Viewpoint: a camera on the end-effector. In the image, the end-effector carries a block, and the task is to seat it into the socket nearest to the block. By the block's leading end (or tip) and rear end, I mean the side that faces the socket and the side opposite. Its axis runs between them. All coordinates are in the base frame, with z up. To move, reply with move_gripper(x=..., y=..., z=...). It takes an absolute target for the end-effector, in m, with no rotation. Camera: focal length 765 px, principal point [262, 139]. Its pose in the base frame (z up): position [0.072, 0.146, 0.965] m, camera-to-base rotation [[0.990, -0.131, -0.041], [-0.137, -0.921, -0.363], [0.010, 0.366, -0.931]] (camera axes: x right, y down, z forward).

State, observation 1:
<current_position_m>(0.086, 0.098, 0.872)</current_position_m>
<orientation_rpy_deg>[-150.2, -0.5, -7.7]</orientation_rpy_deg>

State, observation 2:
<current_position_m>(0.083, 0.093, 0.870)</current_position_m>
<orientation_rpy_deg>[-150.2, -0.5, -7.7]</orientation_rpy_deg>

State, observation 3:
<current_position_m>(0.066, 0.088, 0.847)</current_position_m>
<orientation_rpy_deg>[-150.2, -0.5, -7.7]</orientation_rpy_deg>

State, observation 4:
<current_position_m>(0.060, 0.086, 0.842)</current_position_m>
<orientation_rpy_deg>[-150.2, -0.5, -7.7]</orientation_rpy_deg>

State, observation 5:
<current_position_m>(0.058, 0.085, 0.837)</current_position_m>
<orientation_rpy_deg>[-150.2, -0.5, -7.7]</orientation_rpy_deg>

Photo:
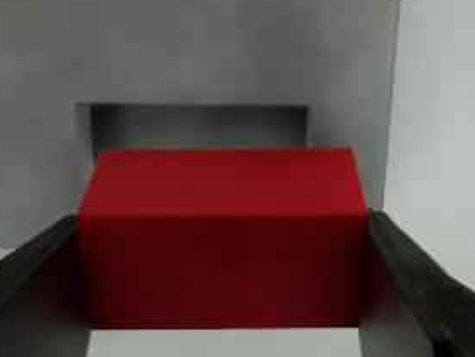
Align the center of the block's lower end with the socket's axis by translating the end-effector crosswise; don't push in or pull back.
move_gripper(x=0.050, y=0.087, z=0.837)

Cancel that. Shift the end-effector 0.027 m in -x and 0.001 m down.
move_gripper(x=0.031, y=0.085, z=0.836)

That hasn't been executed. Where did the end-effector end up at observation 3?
(0.066, 0.088, 0.847)
